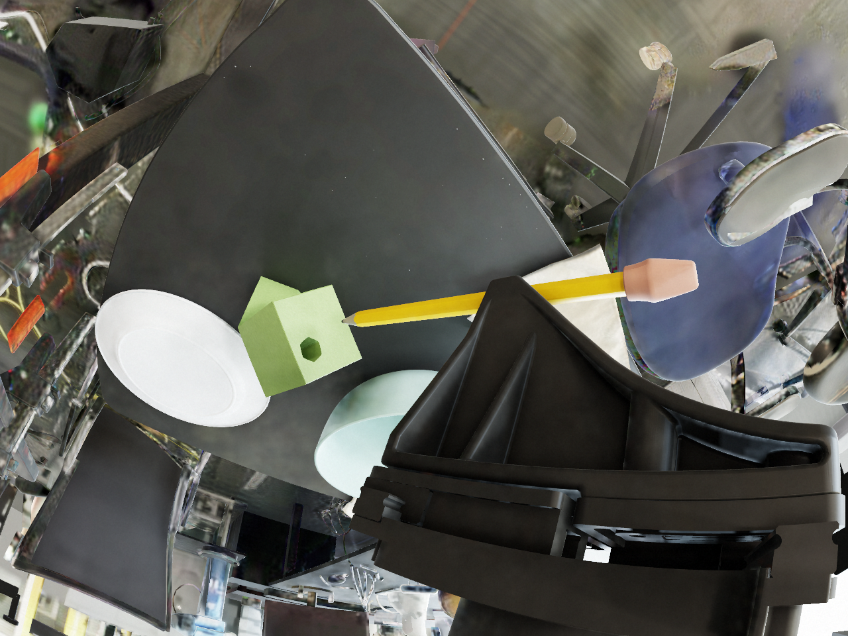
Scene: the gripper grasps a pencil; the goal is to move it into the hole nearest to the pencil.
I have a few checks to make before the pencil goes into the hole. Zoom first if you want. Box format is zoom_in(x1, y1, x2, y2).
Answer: zoom_in(280, 280, 390, 390)
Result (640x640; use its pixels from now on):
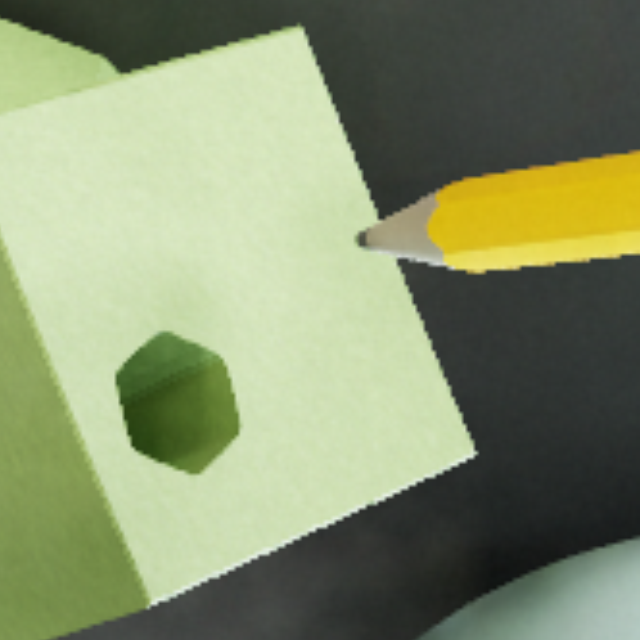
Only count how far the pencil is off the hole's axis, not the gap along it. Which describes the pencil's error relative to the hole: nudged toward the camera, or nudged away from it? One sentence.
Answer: It's nudged away from the camera.
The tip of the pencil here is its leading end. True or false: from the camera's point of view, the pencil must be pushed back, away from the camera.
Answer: False
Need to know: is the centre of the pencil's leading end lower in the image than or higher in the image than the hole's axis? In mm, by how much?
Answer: 6.2 mm higher
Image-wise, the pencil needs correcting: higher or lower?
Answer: Lower
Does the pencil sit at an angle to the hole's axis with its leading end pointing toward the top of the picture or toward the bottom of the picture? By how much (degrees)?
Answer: 11° up
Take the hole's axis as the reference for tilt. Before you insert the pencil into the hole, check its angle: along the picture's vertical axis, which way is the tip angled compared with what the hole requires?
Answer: Up
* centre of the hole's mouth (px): (179, 402)
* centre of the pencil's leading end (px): (360, 240)
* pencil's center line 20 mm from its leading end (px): (506, 220)
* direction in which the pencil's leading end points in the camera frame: [-0.75, 0.09, 0.65]
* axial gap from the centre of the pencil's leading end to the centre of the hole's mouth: 18.6 mm
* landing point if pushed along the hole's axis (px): (251, 295)
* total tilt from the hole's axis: 11°
